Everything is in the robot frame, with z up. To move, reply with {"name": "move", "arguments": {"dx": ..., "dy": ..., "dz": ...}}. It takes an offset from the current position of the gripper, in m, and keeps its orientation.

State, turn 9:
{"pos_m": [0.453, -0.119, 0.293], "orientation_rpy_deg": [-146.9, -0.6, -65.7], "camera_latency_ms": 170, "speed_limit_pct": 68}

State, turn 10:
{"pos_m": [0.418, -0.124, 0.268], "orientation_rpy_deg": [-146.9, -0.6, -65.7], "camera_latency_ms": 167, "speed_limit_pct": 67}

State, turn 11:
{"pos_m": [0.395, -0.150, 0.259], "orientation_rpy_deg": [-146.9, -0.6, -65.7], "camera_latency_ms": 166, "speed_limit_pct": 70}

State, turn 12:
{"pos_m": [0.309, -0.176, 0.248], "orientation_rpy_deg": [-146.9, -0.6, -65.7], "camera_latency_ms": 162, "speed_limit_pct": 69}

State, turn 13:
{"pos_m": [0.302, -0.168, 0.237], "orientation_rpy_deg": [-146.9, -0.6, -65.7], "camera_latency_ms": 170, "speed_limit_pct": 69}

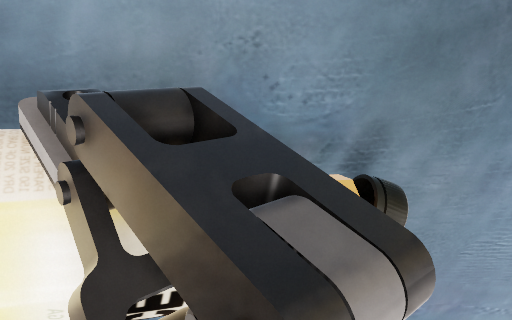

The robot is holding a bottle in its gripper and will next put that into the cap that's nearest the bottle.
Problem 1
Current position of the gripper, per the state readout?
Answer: [0.302, -0.168, 0.237]

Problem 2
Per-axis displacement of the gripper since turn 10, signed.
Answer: [-0.116, -0.044, -0.031]
